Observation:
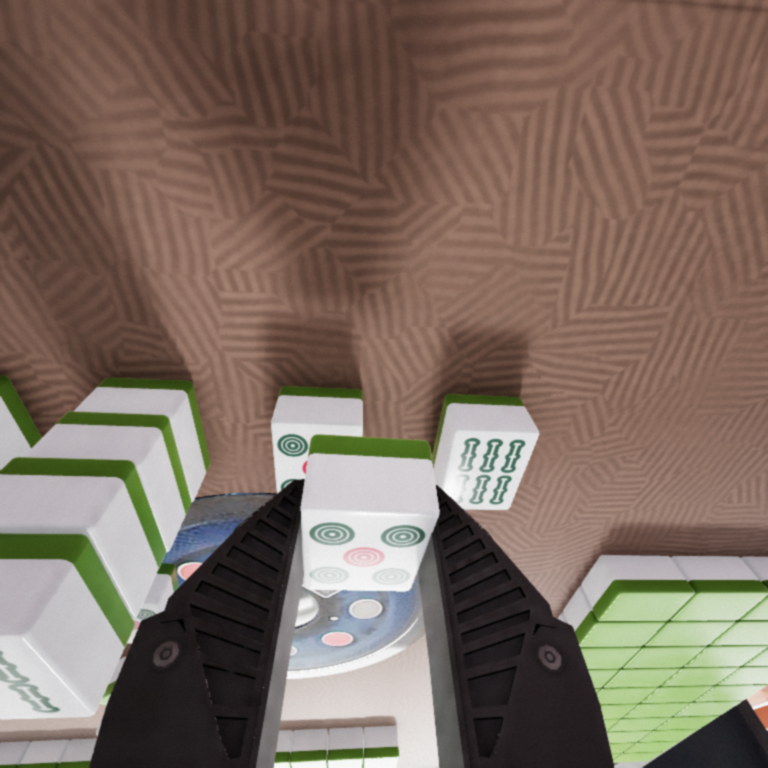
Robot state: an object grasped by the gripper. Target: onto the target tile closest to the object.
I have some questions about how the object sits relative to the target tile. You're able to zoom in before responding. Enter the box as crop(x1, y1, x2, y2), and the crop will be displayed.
crop(150, 250, 540, 640)
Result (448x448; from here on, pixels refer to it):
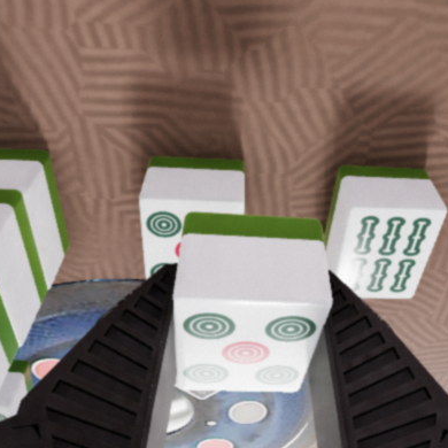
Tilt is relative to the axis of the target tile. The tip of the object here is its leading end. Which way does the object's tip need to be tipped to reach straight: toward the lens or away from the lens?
Away from the lens, by 7°.
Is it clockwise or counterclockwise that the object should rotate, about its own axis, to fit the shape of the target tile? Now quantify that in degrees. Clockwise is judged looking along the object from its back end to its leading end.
Counterclockwise, 1°
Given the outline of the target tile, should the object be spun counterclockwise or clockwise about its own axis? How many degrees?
Counterclockwise, 1°
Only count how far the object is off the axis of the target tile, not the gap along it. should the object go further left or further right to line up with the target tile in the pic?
further left
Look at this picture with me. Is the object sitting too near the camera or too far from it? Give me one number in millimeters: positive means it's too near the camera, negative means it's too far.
+21.2 mm
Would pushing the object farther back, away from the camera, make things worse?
No
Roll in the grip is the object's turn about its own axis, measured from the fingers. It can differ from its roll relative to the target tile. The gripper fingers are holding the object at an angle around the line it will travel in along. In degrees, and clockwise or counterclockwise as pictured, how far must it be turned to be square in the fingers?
2 degrees, counterclockwise
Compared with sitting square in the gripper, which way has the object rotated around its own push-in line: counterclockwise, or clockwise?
It has rotated clockwise, by 2 degrees.
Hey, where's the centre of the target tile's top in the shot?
(192, 251)
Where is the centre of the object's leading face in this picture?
(246, 268)
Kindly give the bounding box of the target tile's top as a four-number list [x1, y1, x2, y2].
[137, 196, 245, 296]
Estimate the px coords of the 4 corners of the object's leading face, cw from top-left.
(184, 208), (322, 216), (293, 315), (185, 311)
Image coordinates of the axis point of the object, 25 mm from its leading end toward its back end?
(245, 352)
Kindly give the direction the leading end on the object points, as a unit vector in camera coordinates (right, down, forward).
[-0.03, -0.66, 0.76]
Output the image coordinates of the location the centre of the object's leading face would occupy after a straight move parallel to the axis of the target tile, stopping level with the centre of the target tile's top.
(246, 209)
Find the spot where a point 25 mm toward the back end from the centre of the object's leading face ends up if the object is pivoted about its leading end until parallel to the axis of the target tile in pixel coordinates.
(247, 346)
